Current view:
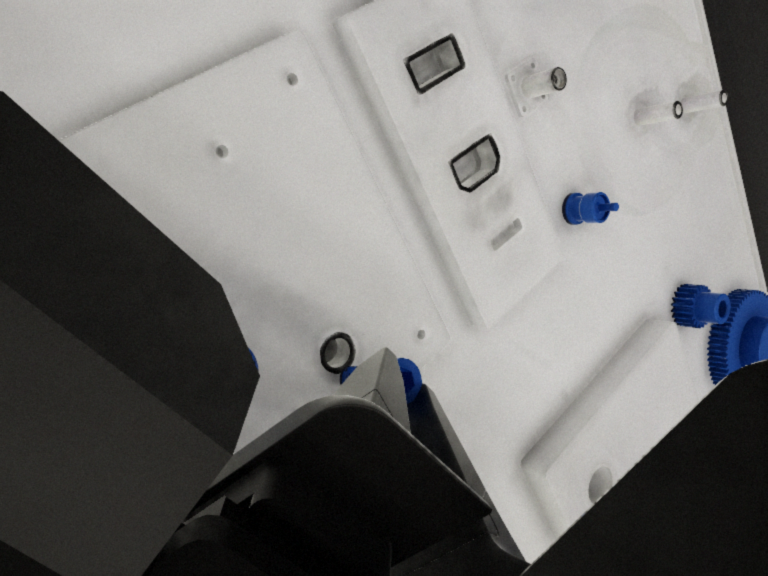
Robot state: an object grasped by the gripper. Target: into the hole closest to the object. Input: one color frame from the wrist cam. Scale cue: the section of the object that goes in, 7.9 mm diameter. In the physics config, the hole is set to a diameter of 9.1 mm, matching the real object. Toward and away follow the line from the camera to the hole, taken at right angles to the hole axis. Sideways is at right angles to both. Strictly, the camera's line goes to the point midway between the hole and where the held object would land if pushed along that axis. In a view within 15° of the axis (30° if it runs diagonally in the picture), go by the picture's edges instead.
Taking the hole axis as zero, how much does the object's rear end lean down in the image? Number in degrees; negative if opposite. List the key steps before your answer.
Leading end at [350, 379]
20 mm back along its center line: [387, 380]
If it were straight, that would be at [387, 394]
The difference has a component of 12.6 px up in the image
At about 3.68 px/mm, that's 12.6 / 3.68 = 3.4 mm
Its rear end leans asin(3.4 / 20) = 10° that way, so its leading end points down in the image
Final answer: -10
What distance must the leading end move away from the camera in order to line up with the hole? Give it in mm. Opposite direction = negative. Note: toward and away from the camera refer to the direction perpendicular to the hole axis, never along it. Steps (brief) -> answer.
Leading end at [350, 379], hole at [338, 353]
Gap along the axis ≈ 4.6 mm
Pushed straight in, it lands at [343, 376]
Its miss has a component of 12.8 px away from the camera
Scale that way ≈ 2.75 px/mm
Offset = 12.8 / 2.75 = 4.7 mm
Final answer: -4.7
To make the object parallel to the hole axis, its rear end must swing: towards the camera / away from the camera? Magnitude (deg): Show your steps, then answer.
Leading end at [350, 379]
20 mm back along its center line: [387, 380]
If it were straight, that would be at [387, 394]
The difference has a component of 4.4 px towards the camera
At about 2.91 px/mm, that's 4.4 / 2.91 = 1.5 mm
Its rear end leans asin(1.5 / 20) = 4° that way, so its leading end points away from the camera
Final answer: Away, 4°
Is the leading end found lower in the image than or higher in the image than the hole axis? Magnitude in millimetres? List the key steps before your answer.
Leading end at [350, 379], hole at [338, 353]
Gap along the axis ≈ 4.6 mm
Pushed straight in, it lands at [343, 376]
Its miss has a component of 20.0 px down in the image
Scale that way ≈ 3.28 px/mm
Offset = 20.0 / 3.28 = 6.1 mm
Final answer: Lower, 6.1 mm
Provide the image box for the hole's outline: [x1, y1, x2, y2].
[324, 338, 351, 367]
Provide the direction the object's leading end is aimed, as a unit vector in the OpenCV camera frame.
[-0.55, 0.11, 0.83]
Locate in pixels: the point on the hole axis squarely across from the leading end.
[345, 355]
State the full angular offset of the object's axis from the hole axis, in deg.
11°
